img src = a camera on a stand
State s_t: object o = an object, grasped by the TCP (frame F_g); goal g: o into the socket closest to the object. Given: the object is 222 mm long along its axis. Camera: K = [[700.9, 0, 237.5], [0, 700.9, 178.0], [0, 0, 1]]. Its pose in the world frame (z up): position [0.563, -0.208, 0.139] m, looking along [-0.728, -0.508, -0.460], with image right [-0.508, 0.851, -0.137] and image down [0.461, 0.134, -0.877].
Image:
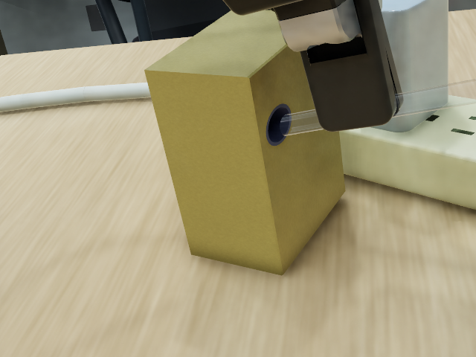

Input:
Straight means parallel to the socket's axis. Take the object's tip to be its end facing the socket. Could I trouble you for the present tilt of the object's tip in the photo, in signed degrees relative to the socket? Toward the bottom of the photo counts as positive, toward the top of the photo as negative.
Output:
+15°
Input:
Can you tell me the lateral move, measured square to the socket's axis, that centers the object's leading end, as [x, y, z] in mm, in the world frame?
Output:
[0.1, 0.0, -0.1]
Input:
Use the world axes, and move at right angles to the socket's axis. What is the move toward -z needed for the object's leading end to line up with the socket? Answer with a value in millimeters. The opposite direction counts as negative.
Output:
0
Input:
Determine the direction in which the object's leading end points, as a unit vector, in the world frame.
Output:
[0.11, -0.97, -0.23]
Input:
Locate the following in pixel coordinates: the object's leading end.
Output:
[286, 125]
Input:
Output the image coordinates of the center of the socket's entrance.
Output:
[279, 124]
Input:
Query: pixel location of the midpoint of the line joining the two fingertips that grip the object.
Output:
[363, 119]
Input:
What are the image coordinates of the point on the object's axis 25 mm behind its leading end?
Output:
[361, 111]
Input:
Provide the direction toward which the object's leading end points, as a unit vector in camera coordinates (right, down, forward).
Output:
[-0.85, 0.12, 0.52]
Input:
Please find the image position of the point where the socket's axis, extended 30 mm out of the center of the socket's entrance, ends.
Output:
[370, 134]
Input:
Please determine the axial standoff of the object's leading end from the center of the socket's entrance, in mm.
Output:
2
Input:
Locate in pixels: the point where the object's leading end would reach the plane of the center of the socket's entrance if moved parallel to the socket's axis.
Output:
[279, 124]
